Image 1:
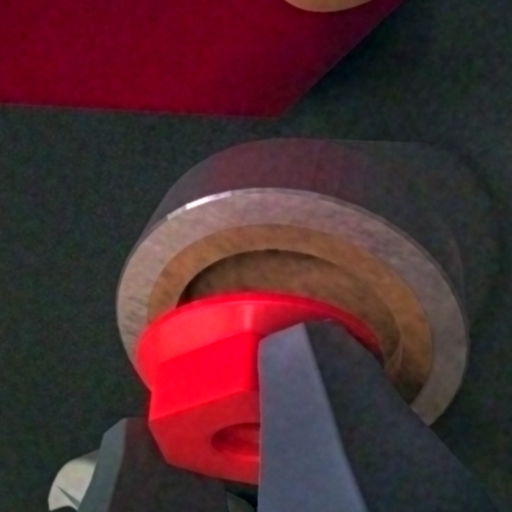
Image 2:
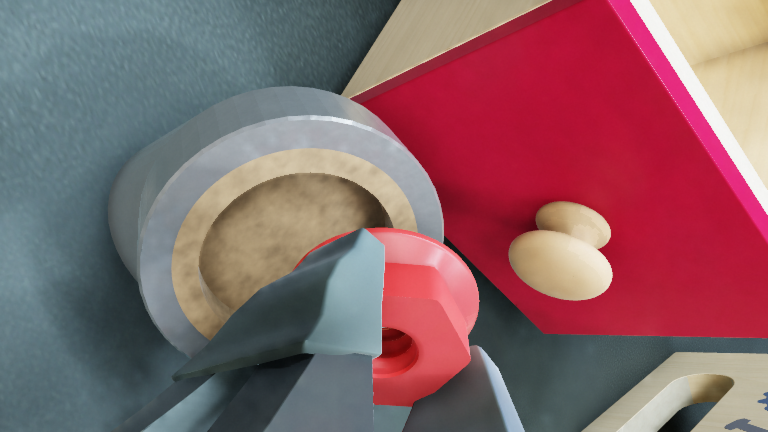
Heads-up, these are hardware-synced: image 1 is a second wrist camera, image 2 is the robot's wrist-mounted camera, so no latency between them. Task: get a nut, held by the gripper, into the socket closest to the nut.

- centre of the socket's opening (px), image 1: [284, 344]
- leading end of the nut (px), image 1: [260, 360]
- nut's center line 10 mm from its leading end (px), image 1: [259, 426]
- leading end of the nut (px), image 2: [381, 302]
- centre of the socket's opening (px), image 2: [301, 263]
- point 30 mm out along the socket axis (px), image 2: [337, 360]
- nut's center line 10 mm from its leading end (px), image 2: [381, 342]
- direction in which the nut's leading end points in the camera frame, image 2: [0.01, -0.59, 0.81]
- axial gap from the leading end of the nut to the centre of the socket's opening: 17 mm
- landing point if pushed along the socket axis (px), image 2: [357, 256]
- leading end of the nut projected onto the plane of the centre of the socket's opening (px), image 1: [278, 291]

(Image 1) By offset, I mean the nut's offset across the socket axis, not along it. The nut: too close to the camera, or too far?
Too close

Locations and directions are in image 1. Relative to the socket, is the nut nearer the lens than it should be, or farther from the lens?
Nearer

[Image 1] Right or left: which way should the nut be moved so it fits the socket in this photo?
right

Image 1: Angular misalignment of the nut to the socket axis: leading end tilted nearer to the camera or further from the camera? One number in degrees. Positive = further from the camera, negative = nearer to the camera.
-15

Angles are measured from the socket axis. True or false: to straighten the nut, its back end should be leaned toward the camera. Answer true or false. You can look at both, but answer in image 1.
true

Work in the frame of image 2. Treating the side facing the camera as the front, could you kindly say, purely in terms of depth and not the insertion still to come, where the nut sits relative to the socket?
Behind it

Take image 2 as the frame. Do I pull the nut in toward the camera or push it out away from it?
Pull it in toward the camera, 4 mm.
